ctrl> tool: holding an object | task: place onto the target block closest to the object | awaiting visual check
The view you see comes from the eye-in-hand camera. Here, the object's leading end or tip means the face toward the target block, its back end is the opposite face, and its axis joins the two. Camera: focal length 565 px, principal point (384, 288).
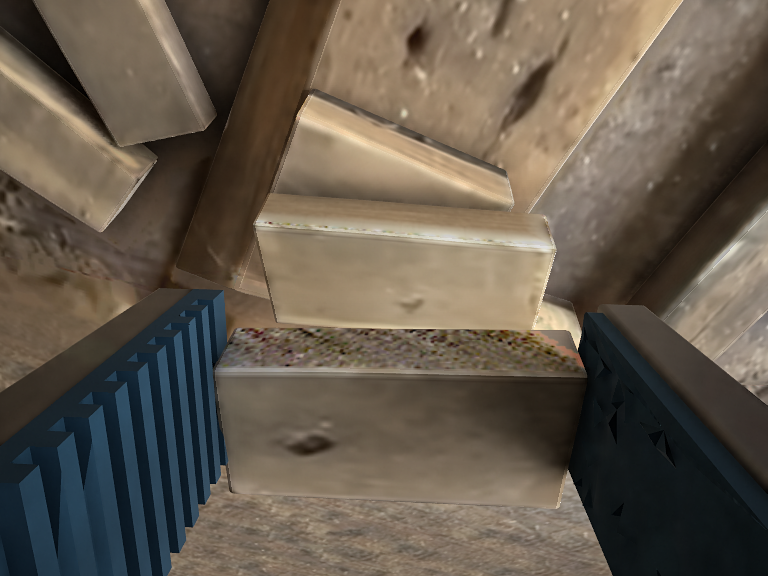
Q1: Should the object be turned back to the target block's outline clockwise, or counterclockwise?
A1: clockwise

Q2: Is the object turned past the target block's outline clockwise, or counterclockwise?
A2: counterclockwise

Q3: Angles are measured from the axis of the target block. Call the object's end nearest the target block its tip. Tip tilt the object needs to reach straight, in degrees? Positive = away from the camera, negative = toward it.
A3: -6.2°

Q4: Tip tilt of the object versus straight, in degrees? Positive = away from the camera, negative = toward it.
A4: +6.2°

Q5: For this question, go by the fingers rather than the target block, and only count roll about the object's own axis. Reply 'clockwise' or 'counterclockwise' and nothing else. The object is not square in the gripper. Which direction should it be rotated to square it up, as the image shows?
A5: clockwise

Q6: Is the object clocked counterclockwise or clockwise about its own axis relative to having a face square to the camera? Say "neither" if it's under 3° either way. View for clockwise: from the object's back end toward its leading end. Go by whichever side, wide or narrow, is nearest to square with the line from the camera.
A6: Counterclockwise

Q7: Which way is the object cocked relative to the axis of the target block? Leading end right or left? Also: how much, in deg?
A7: Right, 0.7°

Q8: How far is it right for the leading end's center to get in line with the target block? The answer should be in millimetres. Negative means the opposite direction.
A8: 0

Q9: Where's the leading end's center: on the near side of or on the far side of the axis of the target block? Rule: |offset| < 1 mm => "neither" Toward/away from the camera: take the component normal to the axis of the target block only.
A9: neither
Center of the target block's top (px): (400, 287)
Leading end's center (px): (394, 390)
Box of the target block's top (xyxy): [252, 224, 559, 343]
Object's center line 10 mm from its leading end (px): (390, 440)
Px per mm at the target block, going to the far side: 4.3
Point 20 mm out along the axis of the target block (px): (395, 363)
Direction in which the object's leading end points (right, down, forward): [0.07, -0.51, 0.86]
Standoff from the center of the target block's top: 26 mm
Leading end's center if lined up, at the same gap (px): (393, 392)
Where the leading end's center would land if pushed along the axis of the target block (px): (401, 284)
